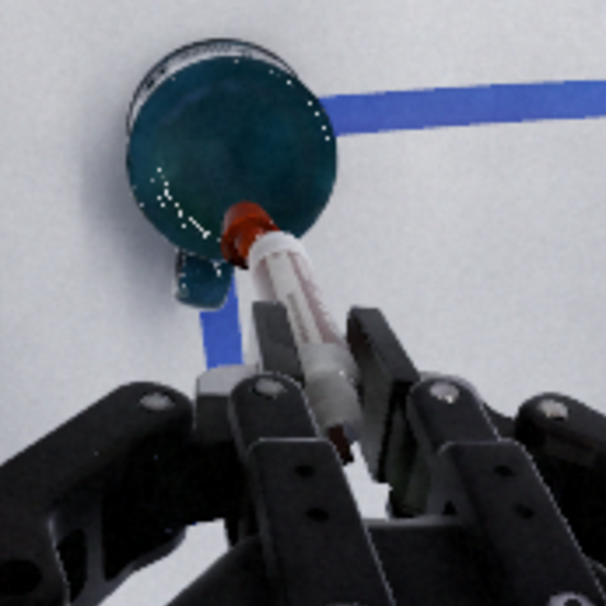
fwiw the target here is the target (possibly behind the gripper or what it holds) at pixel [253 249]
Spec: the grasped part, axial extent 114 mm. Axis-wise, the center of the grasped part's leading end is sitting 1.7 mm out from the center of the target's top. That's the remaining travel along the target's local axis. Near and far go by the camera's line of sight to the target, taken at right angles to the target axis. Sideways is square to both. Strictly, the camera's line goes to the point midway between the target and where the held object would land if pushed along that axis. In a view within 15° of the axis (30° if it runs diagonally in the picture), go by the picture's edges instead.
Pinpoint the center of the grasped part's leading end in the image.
[276, 259]
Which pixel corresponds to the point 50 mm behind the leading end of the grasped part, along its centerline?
[298, 322]
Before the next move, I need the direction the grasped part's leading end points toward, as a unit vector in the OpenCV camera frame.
[0.02, -0.36, 0.93]
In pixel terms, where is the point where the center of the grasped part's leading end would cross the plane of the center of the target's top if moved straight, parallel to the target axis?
[276, 257]
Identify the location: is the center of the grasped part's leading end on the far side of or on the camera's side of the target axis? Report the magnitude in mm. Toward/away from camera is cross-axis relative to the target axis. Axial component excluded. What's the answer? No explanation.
far side, 5.0 mm
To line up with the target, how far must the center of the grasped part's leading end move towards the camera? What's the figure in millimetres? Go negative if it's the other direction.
5.0
